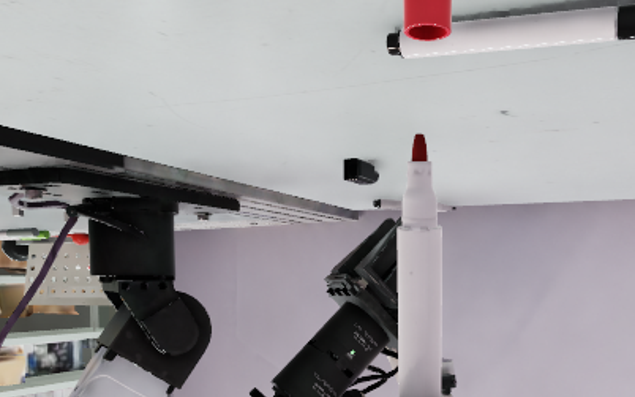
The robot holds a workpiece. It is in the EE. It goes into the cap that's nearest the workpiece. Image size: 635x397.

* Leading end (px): (419, 133)
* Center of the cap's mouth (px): (427, 32)
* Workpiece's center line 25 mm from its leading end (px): (419, 260)
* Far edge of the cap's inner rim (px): (427, 39)
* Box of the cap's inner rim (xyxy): [408, 25, 446, 39]
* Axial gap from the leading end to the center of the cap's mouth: 19.1 mm
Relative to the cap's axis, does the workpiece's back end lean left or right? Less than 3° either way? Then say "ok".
ok
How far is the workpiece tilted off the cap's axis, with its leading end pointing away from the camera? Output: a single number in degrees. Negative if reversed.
-12
